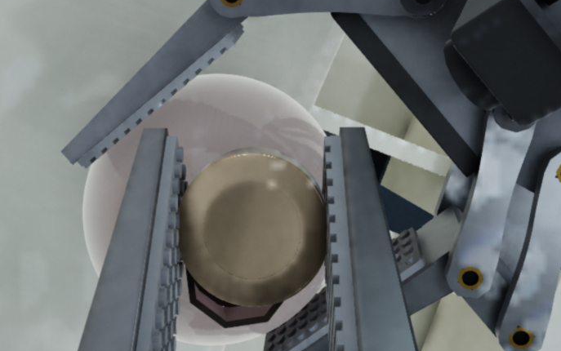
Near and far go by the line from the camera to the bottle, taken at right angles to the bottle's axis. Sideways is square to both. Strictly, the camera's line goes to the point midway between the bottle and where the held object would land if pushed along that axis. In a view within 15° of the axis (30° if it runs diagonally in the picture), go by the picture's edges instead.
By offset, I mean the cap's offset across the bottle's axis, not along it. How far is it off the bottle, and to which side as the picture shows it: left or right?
8 mm to the right

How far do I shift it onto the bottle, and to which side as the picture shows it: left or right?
8 mm to the left

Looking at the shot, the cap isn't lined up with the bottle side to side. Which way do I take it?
Left

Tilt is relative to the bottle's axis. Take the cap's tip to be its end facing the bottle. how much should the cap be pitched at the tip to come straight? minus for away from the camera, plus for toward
+6°

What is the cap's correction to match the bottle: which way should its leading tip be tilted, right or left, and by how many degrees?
Left, 8 degrees

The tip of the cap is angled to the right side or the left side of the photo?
It is angled to the right side.

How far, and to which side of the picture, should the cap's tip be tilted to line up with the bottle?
8° to the left

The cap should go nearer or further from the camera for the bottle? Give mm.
Further, 10 mm.

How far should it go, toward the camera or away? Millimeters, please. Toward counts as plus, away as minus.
-10 mm
